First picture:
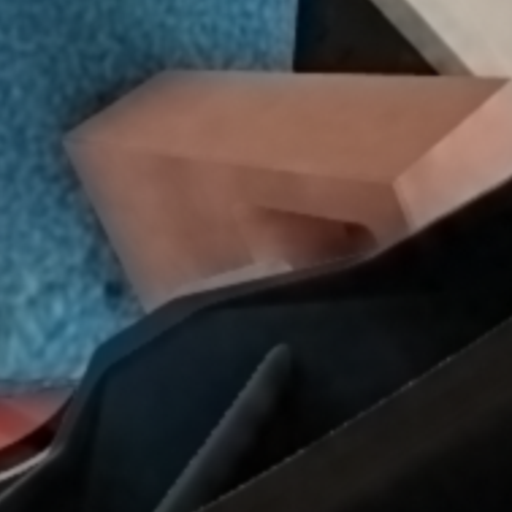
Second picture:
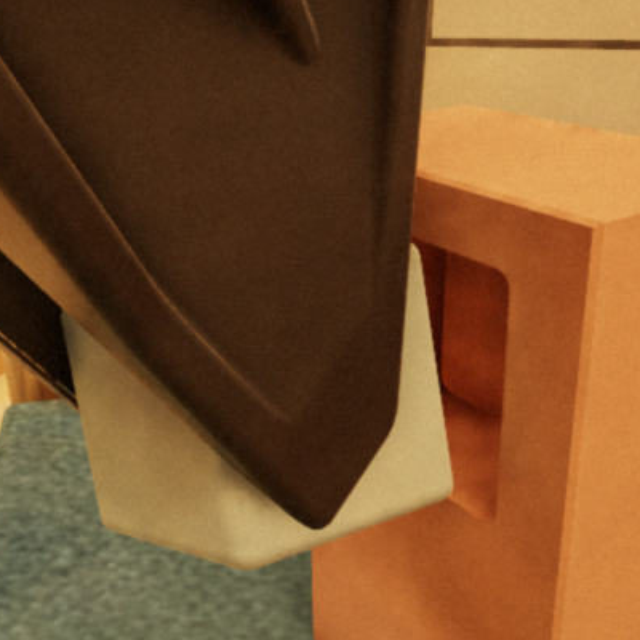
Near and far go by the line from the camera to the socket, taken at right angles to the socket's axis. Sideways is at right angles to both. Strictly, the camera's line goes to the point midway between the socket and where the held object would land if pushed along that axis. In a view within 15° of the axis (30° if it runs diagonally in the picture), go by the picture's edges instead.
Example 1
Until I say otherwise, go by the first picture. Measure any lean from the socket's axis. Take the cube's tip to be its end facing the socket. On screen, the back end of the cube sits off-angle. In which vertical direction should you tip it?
Up
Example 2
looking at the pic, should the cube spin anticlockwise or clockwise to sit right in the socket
clockwise
